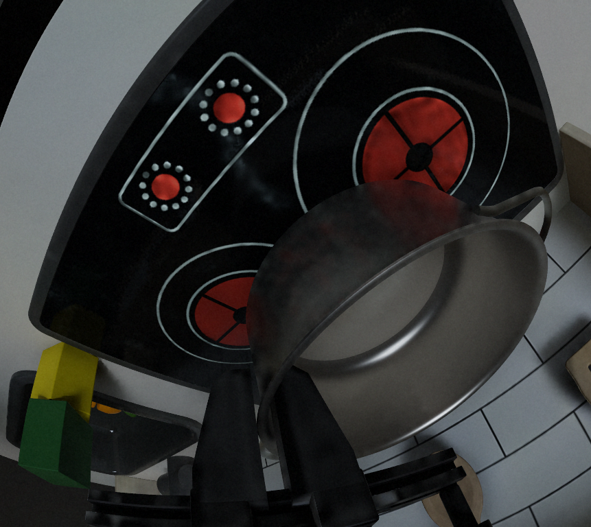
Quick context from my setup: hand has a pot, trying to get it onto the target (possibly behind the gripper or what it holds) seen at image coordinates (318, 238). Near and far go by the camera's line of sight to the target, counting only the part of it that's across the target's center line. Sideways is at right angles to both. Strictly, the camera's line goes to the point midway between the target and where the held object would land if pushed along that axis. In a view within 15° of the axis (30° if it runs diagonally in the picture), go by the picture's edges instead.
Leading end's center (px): (363, 290)
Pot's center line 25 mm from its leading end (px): (392, 327)

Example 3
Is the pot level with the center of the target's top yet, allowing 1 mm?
No
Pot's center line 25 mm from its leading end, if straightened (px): (385, 333)
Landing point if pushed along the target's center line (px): (350, 264)

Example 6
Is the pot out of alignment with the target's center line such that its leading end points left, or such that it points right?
Left

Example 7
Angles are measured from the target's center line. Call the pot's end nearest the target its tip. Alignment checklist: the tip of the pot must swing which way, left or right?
right

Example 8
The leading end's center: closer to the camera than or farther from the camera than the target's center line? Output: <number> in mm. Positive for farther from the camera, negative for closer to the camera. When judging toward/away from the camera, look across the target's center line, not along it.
24.2

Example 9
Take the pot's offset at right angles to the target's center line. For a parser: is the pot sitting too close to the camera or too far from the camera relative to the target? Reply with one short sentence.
It is too far from the camera.

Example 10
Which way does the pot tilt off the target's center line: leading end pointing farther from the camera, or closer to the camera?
Farther

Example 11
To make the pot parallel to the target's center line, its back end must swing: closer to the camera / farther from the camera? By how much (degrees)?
3 degrees farther
